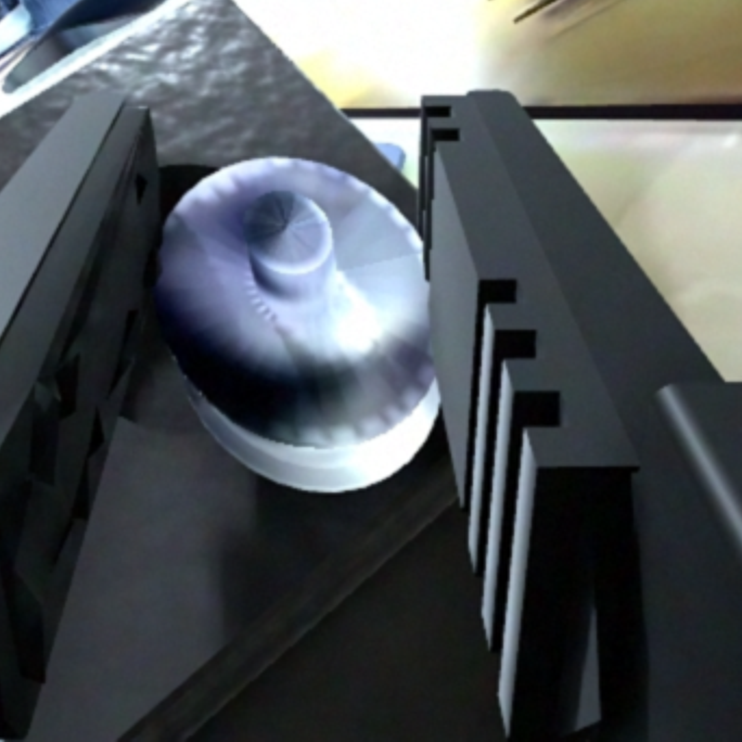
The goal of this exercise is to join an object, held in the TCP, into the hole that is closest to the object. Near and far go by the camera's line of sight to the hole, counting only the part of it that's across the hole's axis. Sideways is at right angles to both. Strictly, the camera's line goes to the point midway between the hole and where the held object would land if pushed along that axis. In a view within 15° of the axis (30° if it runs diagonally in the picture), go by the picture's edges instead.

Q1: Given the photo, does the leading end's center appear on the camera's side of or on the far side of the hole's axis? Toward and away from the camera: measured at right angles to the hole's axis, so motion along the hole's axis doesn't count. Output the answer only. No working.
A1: Camera's side
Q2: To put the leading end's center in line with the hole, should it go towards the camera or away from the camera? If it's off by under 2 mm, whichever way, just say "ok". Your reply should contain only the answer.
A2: Away
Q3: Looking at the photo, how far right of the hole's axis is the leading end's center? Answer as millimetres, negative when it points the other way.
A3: 7.0
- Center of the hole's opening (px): (179, 283)
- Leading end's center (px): (305, 339)
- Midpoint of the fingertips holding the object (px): (296, 183)
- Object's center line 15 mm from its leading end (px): (299, 252)
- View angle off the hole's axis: 31 deg
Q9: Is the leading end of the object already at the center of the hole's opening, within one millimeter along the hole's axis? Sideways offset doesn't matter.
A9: No
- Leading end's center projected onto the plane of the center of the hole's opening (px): (317, 366)
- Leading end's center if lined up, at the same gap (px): (159, 253)
